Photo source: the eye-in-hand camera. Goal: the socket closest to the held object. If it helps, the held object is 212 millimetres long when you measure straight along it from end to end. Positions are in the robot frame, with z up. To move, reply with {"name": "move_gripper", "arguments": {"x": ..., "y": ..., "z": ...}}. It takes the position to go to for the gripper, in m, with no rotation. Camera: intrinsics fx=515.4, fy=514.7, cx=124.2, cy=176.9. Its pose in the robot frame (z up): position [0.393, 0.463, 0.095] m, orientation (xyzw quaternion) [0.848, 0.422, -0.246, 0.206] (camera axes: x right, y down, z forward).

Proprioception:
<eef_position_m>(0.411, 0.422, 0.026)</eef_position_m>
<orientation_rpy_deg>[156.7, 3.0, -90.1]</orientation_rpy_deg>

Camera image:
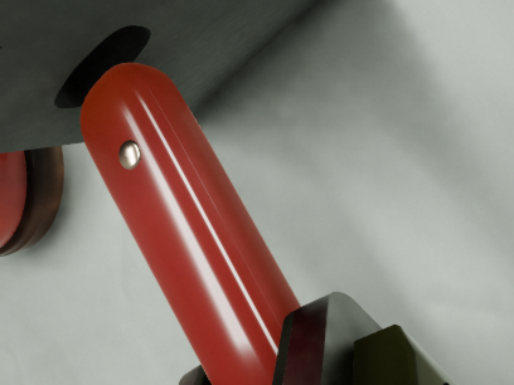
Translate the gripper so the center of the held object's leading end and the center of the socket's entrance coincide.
{"name": "move_gripper", "arguments": {"x": 0.409, "y": 0.422, "z": 0.026}}
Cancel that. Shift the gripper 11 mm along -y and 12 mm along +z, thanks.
{"name": "move_gripper", "arguments": {"x": 0.411, "y": 0.411, "z": 0.038}}
